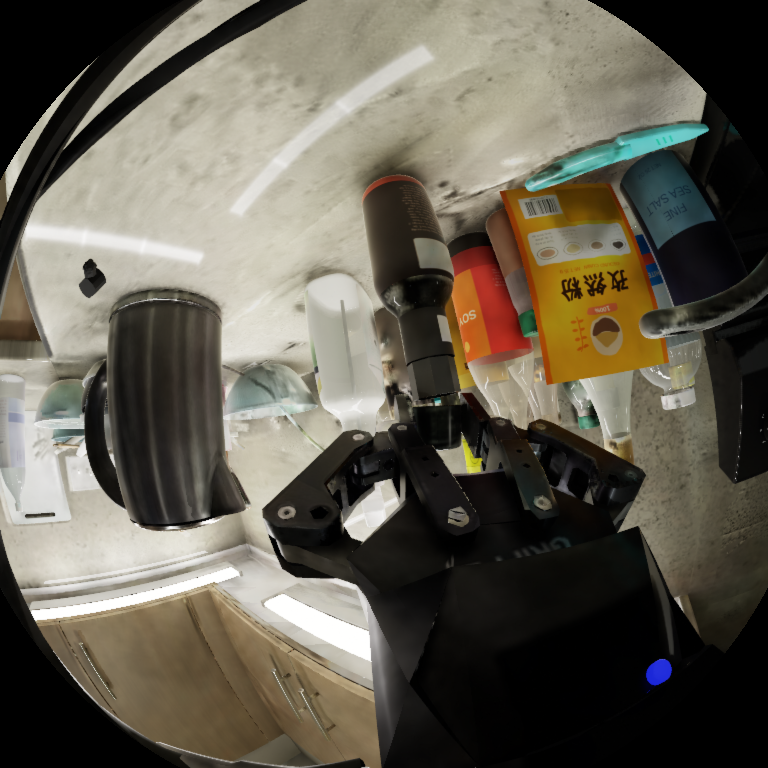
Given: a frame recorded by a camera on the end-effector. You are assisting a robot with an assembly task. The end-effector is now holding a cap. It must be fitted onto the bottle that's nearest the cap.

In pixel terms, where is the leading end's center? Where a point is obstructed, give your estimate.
[432, 405]
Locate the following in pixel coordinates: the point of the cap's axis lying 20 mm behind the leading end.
[433, 439]
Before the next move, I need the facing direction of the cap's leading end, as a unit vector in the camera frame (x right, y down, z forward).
[-0.04, -1.00, 0.06]
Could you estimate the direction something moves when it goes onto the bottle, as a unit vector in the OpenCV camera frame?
[-0.17, -0.98, 0.14]
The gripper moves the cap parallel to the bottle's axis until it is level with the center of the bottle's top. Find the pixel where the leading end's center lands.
[431, 397]
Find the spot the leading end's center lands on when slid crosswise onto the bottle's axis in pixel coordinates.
[438, 404]
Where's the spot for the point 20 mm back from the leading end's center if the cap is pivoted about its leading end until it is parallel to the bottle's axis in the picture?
[438, 439]
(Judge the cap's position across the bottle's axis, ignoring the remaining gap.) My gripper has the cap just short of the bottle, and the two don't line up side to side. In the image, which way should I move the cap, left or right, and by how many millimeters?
Right, 3.7 mm
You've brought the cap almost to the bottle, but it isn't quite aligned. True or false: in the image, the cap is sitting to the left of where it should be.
True
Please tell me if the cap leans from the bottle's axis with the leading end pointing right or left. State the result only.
Right
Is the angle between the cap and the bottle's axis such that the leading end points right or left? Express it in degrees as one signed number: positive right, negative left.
8
